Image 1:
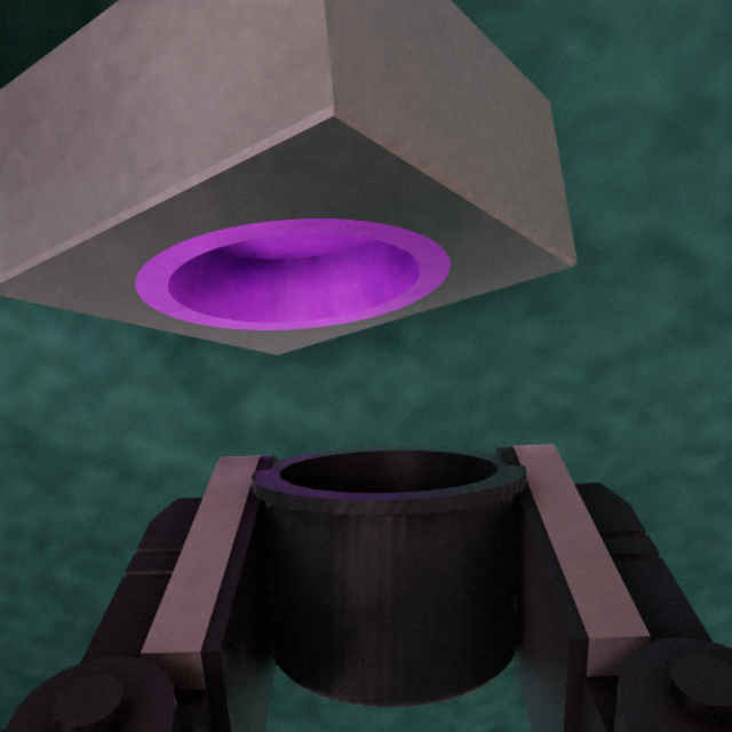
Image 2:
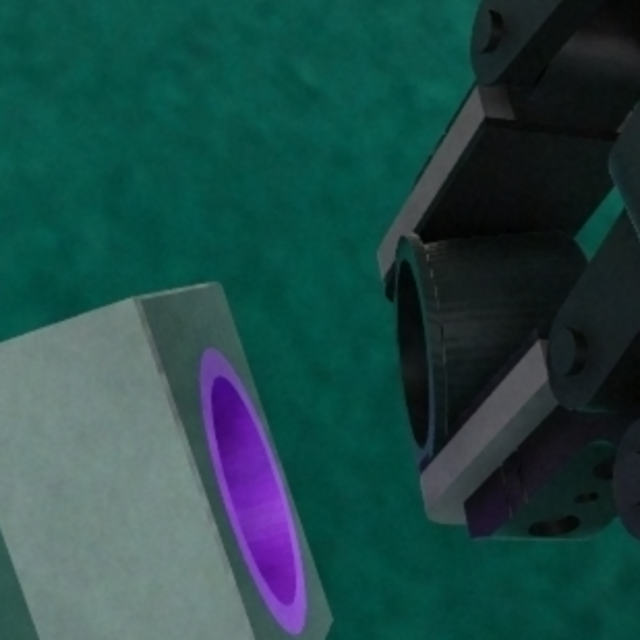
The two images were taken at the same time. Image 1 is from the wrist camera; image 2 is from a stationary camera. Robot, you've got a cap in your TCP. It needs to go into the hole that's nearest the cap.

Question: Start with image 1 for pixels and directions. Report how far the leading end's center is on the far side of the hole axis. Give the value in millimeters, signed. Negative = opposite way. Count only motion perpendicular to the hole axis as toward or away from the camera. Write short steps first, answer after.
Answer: Image 1: leading end at [388, 468], hole at [296, 284]
Image 2: leading end at [412, 354], hole at [255, 489]
Let g be the gap along the axis, d the offset away from image 1's camera, and s the offset to the right in image 1
s ≈ 9.3 mm
In image 1 it looks 22.0 mm out along the axis: 0.94 g + 0.34 d - 0.02 s = 22.0
In image 2 it looks -11.0 mm across the axis (down is positive): 0.5 d - 0.87 s = -11.0
Solving: g = 25.7 mm, d = -5.8 mm
=> -5.8
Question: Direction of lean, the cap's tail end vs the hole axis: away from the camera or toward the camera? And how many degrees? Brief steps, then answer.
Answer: If it were straight, the cap would be seen about 84° from end-on
It's seen about 101° from end-on
Its tail end leans 101 - 84 = 17° away from the camera, so its leading end points toward the camera
=> away, 17 deg
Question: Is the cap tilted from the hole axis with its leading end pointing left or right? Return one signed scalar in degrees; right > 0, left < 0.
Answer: 3
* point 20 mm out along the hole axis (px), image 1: [308, 435]
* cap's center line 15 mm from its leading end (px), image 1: [391, 594]
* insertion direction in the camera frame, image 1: [-0.10, -0.97, 0.23]
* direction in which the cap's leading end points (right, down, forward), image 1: [-0.03, -1.00, -0.06]
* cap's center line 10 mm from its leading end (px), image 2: [487, 346]
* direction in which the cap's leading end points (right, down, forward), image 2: [-0.99, 0.10, 0.00]
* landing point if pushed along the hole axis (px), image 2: [230, 412]
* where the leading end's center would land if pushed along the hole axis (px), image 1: [366, 262]
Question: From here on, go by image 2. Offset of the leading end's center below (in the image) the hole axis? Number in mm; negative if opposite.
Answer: -11.0
